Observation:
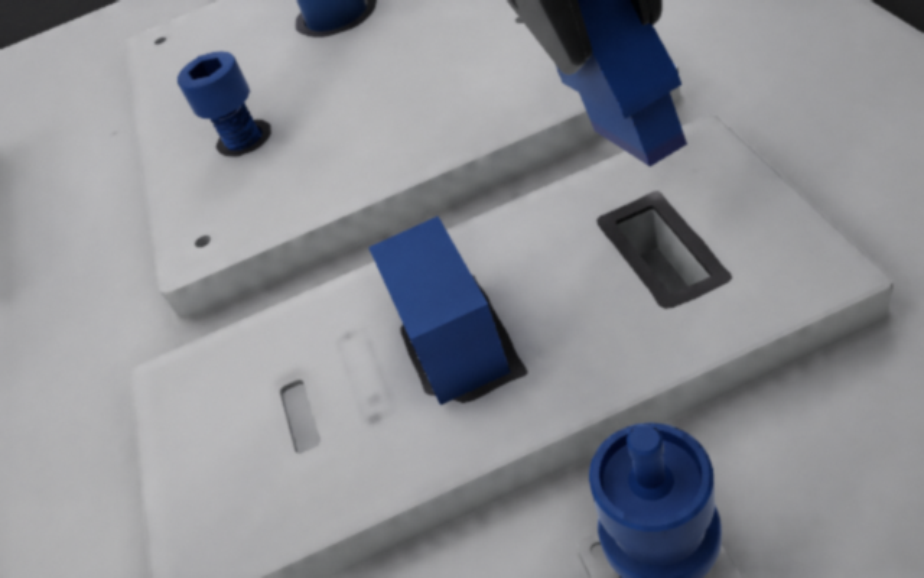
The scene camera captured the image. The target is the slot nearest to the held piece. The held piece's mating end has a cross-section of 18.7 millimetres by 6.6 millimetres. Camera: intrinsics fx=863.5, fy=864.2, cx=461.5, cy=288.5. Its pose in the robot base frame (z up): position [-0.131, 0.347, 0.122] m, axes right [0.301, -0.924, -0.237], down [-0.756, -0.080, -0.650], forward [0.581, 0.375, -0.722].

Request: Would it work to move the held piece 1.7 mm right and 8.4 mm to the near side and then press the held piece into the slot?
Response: Not yet. Tilt the held piece's top 12° right and 10° to the near side, pivoting on its lower end. Twist it 4° clockwise, as seen from its top. Then make that move, and push it straight in.
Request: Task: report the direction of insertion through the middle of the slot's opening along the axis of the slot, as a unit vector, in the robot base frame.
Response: [0.00, 0.00, -1.00]
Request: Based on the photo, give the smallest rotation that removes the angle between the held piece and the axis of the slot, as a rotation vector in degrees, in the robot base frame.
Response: [14, -6, 0]
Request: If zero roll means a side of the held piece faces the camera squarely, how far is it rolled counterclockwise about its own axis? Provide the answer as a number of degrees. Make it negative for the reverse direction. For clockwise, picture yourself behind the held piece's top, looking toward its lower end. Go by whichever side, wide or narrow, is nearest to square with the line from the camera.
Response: 20
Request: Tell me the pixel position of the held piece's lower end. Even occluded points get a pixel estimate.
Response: [638, 137]
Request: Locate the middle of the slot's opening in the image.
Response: [661, 247]
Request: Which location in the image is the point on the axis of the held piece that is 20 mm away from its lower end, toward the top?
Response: [595, 23]
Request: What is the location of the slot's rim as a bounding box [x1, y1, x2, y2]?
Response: [613, 204, 713, 295]
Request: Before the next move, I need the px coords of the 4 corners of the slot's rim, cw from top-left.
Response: [613, 221], [652, 204], [713, 275], [670, 295]
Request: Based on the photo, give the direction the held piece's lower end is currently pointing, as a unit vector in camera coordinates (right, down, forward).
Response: [0.42, 0.73, 0.54]
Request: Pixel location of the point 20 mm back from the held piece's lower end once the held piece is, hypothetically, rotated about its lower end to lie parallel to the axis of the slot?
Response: [625, 26]
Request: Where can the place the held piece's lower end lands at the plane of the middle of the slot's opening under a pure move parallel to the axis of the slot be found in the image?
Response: [647, 212]
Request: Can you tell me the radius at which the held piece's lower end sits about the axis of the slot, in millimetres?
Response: 8.6 mm
